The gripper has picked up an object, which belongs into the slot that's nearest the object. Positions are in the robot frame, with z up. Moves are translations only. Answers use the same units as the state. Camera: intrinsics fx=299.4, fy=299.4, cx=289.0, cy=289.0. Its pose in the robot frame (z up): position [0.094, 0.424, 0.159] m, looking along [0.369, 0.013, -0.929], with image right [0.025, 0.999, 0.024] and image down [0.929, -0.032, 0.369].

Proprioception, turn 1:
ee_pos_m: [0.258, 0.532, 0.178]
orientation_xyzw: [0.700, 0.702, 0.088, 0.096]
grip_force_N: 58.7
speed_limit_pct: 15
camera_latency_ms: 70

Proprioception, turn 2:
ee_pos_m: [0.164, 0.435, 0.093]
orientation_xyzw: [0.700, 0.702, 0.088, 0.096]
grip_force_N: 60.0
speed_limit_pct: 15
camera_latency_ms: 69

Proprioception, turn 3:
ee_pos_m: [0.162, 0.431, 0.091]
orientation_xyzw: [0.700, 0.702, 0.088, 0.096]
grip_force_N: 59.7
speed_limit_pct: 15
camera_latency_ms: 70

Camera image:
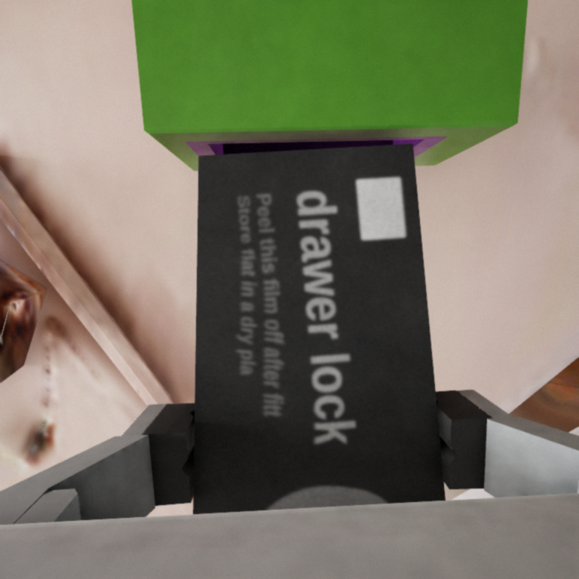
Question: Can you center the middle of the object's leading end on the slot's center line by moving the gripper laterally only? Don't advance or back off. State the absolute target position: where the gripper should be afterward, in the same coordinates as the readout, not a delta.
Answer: [0.165, 0.435, 0.080]
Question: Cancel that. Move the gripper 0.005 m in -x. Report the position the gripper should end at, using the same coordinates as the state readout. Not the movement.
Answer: [0.157, 0.431, 0.091]
